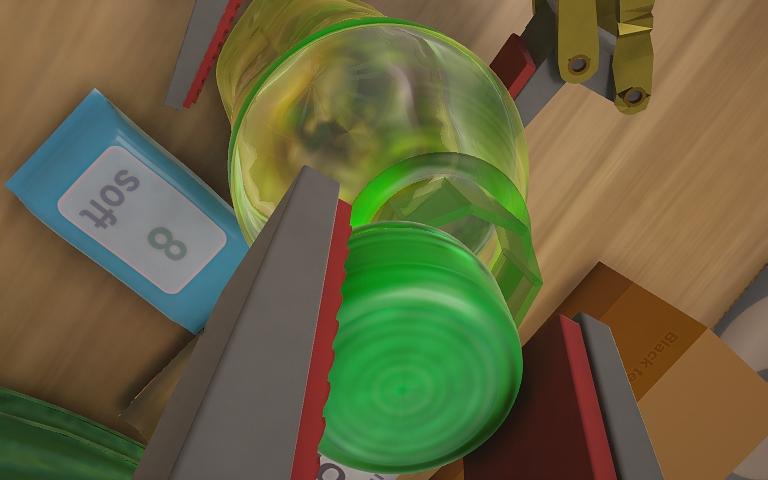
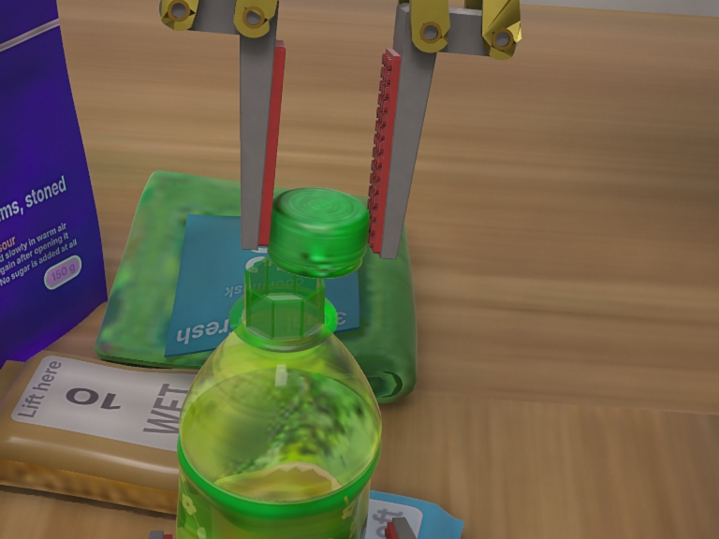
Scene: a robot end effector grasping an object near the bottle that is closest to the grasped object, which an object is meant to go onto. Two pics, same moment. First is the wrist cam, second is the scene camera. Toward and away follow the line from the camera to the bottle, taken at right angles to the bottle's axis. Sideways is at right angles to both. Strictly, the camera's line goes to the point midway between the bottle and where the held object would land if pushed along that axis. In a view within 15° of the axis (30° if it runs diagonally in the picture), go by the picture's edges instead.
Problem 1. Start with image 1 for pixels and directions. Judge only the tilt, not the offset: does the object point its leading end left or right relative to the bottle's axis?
right
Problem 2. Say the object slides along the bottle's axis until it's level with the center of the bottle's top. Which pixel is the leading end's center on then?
x=386, y=303
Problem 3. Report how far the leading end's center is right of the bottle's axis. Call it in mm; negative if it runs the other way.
-10.5
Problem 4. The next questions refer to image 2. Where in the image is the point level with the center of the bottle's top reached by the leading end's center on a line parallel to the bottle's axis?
x=314, y=265
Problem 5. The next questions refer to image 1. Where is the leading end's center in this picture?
x=390, y=312
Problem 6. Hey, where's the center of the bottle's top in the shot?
x=462, y=286
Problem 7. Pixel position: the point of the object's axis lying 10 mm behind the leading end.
x=397, y=354
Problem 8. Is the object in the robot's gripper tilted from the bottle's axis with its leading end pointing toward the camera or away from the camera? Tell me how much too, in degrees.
toward, 1 degree
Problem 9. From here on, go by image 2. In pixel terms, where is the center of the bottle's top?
x=284, y=279
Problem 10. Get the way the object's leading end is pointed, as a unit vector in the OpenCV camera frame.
[-0.11, 0.89, 0.45]
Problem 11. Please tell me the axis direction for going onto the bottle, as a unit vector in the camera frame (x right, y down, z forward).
[-0.05, 0.81, 0.58]
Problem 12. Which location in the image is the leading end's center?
x=314, y=257
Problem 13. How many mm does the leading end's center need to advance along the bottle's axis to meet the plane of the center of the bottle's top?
3.0 mm
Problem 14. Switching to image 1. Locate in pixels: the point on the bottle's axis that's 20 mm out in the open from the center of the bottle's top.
x=514, y=355
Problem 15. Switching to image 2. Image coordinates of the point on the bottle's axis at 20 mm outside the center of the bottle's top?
x=286, y=222
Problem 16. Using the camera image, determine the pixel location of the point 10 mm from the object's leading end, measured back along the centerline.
x=317, y=226
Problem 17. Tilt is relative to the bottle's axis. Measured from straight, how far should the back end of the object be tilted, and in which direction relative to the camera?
9°, toward the camera
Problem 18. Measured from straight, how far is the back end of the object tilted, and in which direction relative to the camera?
9°, away from the camera
